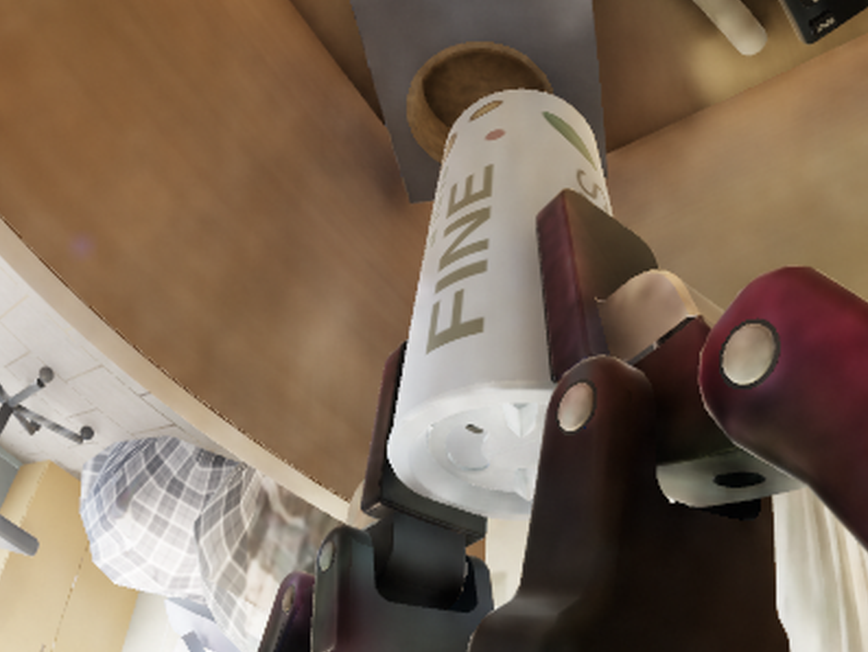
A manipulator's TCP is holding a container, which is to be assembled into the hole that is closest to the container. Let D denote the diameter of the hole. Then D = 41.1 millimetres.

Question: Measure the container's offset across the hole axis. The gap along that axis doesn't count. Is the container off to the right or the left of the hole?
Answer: It's off to the right.
